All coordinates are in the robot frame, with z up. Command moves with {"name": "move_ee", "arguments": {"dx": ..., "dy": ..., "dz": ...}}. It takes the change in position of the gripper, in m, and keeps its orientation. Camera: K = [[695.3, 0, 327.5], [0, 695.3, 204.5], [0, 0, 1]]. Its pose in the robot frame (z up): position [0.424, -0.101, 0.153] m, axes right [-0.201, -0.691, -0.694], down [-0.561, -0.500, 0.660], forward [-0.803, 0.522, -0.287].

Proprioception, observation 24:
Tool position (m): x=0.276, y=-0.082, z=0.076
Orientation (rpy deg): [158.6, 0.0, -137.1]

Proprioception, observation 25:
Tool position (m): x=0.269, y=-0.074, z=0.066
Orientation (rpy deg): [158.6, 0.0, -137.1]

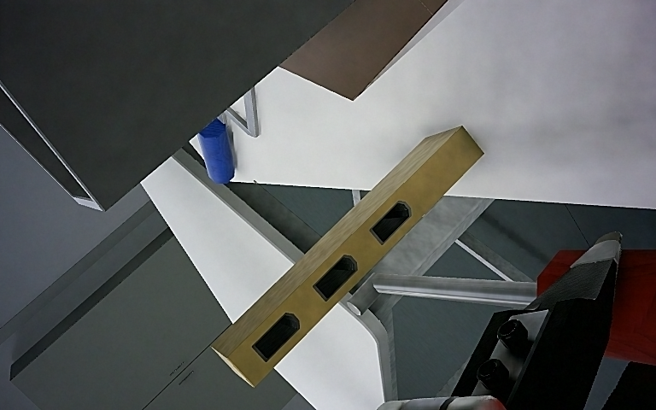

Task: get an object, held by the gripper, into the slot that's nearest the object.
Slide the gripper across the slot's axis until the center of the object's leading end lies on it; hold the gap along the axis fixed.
{"name": "move_ee", "arguments": {"dx": 0.004, "dy": 0.005, "dz": -0.001}}

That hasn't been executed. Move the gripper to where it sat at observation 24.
{"name": "move_ee", "arguments": {"dx": 0.007, "dy": -0.008, "dz": 0.010}}

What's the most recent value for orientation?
[158.6, 0.0, -137.1]
